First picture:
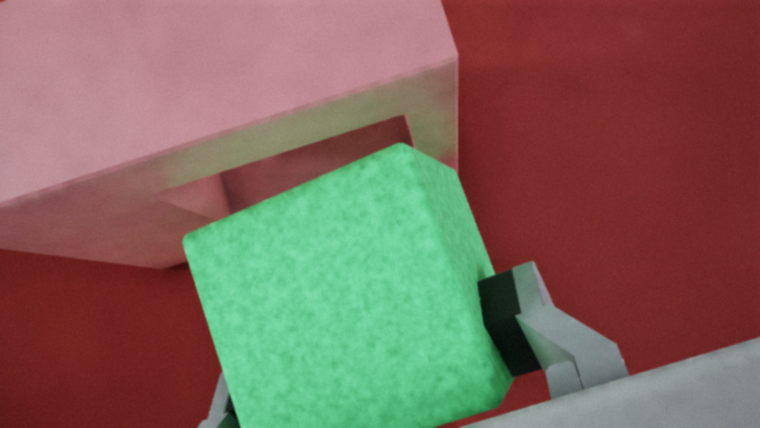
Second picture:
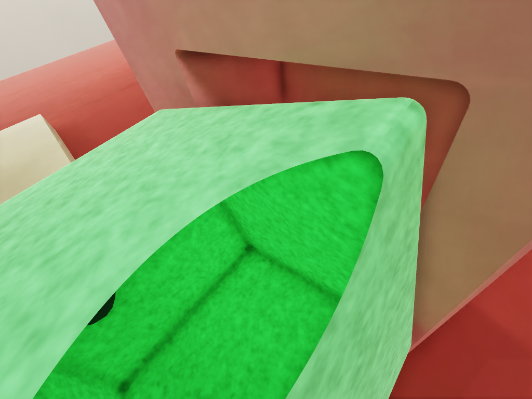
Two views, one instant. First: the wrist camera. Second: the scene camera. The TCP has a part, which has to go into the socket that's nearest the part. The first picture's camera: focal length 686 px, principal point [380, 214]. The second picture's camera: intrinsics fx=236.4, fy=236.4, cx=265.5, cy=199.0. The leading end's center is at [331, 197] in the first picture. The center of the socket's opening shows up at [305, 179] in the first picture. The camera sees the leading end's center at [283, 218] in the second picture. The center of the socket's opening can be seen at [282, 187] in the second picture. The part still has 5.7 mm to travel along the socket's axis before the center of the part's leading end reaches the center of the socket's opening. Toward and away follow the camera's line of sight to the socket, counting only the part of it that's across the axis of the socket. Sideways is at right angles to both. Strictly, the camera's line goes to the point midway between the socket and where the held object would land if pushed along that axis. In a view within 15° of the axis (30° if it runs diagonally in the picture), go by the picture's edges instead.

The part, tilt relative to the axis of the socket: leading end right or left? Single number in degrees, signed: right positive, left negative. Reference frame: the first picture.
-3
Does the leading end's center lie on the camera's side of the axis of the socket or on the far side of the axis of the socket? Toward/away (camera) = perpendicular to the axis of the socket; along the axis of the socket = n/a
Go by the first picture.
far side
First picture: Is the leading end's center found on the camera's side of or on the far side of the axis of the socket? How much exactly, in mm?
2.3 mm to the far side
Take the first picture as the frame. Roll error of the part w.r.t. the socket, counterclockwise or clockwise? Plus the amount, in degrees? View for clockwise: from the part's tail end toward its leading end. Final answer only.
12 deg counterclockwise
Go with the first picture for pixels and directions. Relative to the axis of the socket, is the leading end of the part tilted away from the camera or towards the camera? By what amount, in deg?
1 deg towards
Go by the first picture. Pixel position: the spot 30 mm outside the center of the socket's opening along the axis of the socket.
[337, 294]
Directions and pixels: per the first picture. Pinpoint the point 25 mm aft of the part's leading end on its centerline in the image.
[364, 290]
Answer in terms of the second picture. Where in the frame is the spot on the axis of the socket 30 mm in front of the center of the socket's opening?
[181, 276]
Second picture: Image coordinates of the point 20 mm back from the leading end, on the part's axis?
[222, 286]
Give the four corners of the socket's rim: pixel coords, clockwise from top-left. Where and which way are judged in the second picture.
[172, 48], [479, 83], [377, 307], [238, 210]
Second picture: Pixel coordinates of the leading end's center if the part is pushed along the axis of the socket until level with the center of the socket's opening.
[298, 203]
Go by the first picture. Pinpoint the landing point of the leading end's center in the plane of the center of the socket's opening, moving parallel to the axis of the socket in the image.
[325, 176]
